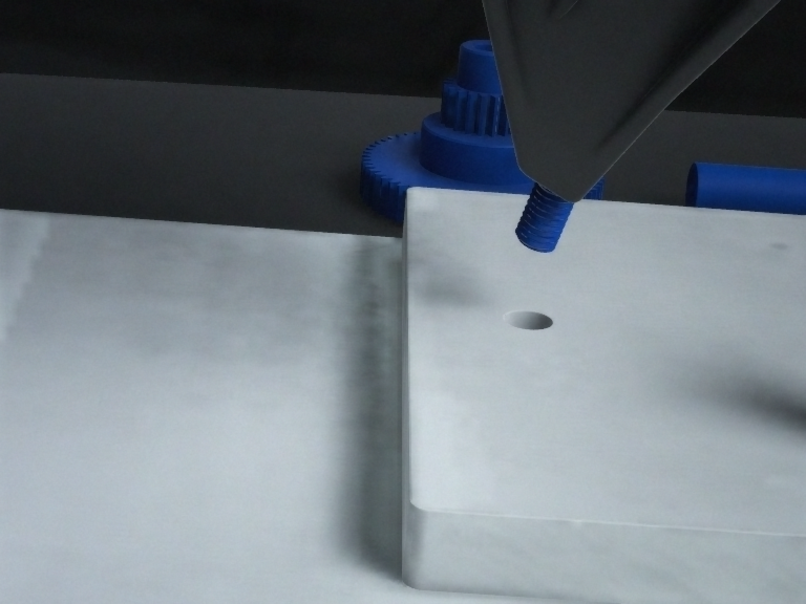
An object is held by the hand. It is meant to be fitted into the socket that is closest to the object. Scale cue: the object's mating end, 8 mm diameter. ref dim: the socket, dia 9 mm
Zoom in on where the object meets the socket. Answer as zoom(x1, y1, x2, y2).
zoom(420, 130, 660, 370)
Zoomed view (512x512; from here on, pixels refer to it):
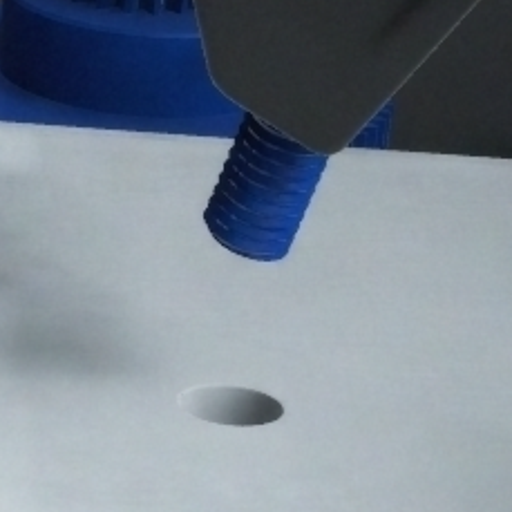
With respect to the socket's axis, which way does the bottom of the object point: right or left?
Left
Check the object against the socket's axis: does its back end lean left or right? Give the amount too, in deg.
Right, 14°
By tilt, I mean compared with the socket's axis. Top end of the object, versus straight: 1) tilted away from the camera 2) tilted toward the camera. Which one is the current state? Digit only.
2
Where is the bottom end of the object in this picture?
(245, 234)
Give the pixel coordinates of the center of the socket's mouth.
(230, 404)
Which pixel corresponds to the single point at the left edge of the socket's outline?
(179, 398)
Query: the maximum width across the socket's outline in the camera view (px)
103 px
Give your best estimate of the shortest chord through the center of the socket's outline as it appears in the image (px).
38 px
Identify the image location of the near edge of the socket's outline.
(228, 423)
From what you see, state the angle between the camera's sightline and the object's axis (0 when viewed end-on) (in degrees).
60°
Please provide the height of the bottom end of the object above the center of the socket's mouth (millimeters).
15.8 mm
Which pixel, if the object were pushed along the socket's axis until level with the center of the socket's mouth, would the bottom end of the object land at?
(225, 403)
